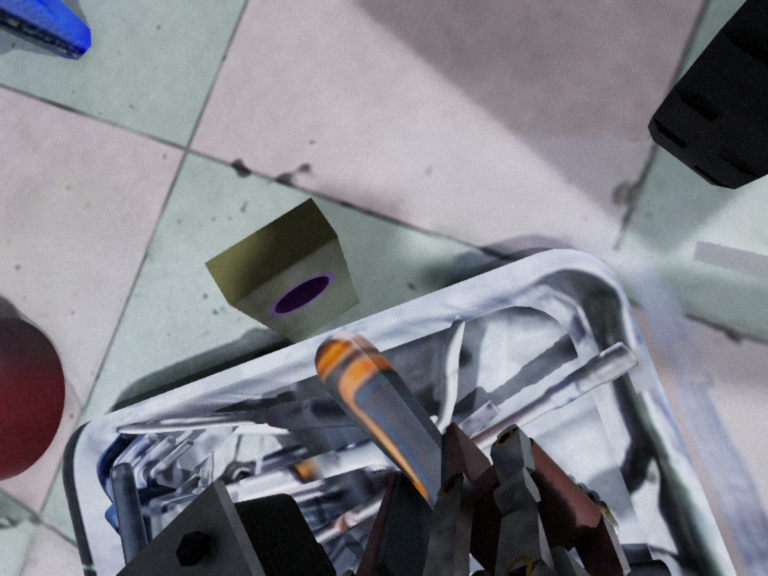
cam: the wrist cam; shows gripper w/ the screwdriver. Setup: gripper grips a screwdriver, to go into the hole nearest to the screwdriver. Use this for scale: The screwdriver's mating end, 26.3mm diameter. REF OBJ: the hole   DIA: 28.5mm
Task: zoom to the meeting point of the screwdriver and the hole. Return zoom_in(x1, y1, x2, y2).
zoom_in(110, 170, 480, 540)
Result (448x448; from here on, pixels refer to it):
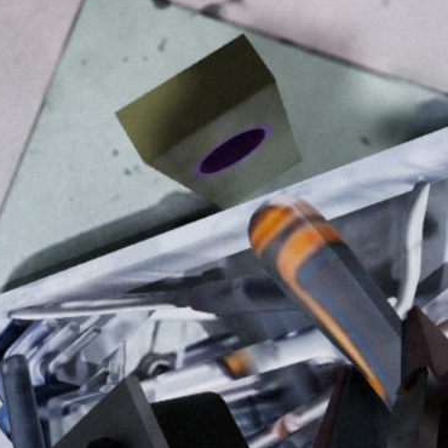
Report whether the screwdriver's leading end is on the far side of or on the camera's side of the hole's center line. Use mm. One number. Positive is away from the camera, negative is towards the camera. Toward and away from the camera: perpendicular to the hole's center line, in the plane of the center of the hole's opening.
-1
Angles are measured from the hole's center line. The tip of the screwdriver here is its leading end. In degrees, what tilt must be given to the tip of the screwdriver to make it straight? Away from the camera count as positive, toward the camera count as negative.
-4.4°
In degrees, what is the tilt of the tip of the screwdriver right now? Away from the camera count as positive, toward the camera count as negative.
+4.4°
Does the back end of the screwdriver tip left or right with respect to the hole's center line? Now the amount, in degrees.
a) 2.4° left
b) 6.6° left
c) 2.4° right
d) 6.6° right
d
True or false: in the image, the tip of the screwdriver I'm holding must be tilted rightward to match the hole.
True
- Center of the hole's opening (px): [233, 151]
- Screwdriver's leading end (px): [263, 205]
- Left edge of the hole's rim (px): [200, 172]
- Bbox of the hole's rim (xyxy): [199, 128, 265, 173]
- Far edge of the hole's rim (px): [239, 160]
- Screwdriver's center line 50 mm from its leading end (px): [354, 313]
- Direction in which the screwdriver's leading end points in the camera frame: [-0.65, -0.71, 0.27]
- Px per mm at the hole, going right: 2.7
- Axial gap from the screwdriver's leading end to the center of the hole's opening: 24 mm
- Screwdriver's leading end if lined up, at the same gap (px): [267, 204]
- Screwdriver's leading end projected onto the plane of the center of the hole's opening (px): [229, 152]
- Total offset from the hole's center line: 2 mm
